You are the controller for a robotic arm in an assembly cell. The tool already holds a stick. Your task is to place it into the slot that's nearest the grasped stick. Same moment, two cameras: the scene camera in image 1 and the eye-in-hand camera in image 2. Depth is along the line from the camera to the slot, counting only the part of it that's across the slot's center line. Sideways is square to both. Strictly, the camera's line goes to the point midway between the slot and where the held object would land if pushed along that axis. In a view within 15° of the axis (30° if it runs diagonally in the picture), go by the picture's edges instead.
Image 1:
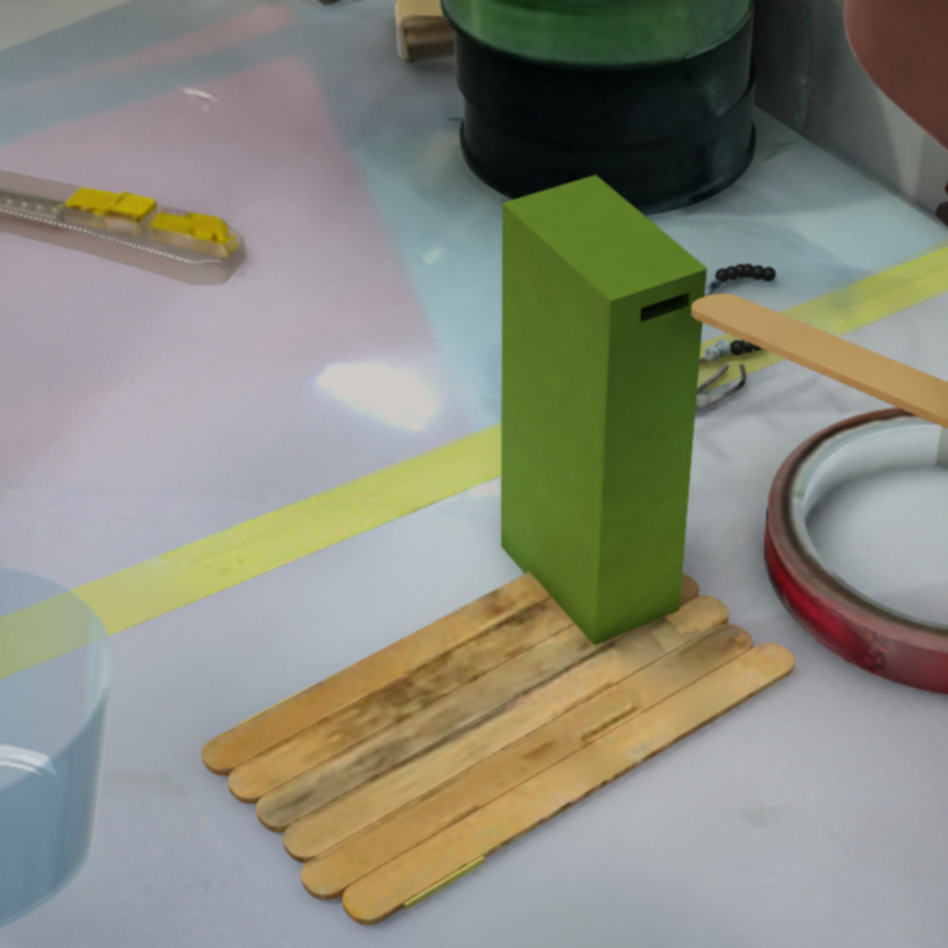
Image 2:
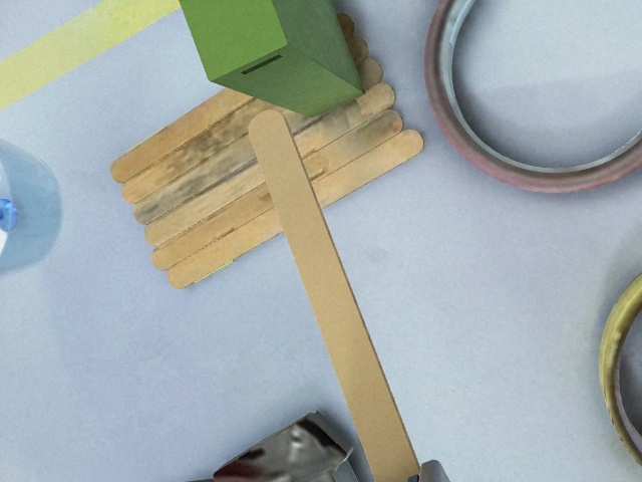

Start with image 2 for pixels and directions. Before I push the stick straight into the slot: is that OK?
No. Tilt the stick's tail end 14° away from the viewer, pivoting on its leading end. Move the stick 4 mm to the right and 9 mm away from the viewer. Then guide it straight in.
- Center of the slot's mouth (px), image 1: [664, 307]
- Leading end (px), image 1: [702, 301]
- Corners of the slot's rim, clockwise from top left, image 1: [641, 308], [689, 292], [688, 306], [640, 322]
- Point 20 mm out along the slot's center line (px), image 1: [725, 360]
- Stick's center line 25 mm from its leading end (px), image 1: [793, 340]
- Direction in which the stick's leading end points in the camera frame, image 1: [-0.54, -0.33, 0.78]
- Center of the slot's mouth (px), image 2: [261, 64]
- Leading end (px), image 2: [262, 113]
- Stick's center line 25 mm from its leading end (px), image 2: [297, 207]
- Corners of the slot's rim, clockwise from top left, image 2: [240, 72], [278, 54], [283, 56], [245, 74]
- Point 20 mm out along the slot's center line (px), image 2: [289, 139]
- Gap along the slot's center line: 14 mm
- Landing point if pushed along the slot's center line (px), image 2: [242, 60]
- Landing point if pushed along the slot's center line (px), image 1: [661, 266]
